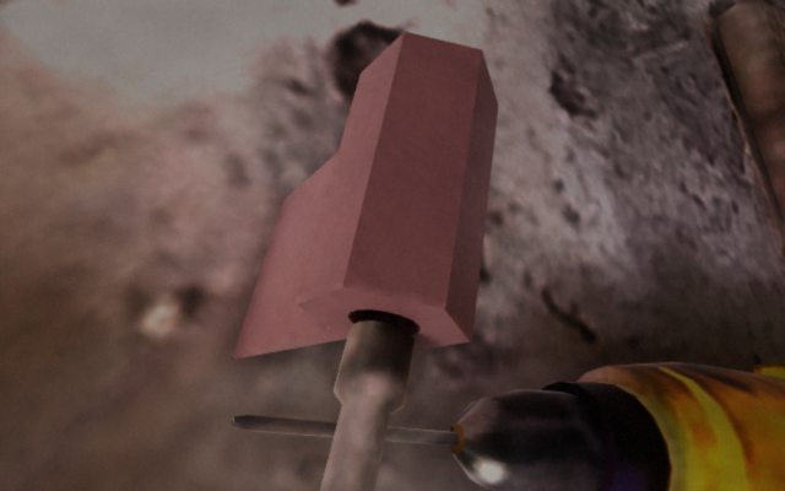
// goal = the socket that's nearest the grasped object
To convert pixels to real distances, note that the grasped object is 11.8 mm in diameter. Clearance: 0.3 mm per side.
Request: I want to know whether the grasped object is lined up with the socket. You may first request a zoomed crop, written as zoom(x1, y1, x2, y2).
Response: zoom(280, 231, 540, 491)
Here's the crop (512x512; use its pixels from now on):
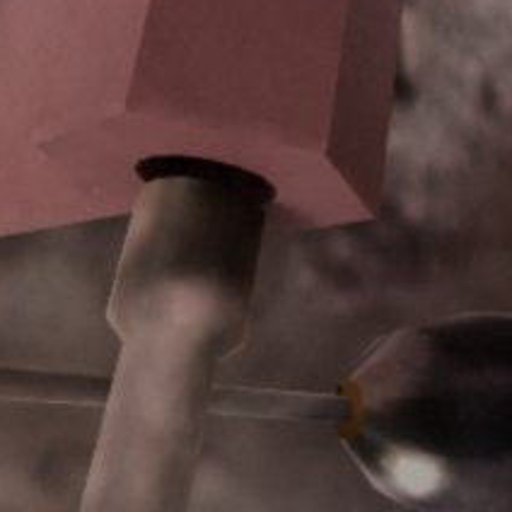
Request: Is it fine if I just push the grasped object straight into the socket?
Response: No. Tilt the grasped object's back end 9° farther from the camera, pivoting on its leading end. Shift the grasped object 0.5 cm closer to the camera. Then guide it straight in.
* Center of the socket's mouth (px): (205, 182)
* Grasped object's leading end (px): (202, 208)
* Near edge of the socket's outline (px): (210, 159)
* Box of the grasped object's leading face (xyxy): [139, 176, 266, 238]
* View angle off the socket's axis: 73°
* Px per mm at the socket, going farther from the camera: 3.4
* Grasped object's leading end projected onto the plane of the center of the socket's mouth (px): (204, 197)
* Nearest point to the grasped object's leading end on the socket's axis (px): (203, 194)
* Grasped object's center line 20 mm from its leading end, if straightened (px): (156, 444)
